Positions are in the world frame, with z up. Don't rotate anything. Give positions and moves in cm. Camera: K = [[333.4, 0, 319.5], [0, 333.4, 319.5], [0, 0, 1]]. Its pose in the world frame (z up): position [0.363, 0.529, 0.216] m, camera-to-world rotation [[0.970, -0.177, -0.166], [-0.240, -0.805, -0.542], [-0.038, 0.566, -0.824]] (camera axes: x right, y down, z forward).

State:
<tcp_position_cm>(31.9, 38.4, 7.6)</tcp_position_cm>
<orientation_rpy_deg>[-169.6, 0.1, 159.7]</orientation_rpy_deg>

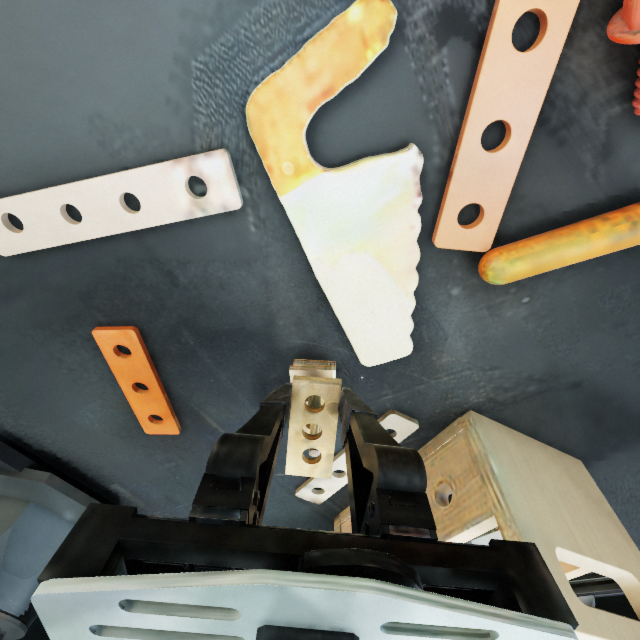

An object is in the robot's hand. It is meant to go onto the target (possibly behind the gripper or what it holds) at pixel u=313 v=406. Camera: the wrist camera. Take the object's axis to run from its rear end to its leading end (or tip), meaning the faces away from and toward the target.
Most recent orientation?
[-169.6, 0.1, 159.7]
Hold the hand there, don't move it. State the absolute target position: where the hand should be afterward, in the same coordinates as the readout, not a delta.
(31.9, 38.4, 7.6)
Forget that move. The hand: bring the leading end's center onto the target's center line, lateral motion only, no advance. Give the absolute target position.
(31.5, 37.1, 7.6)
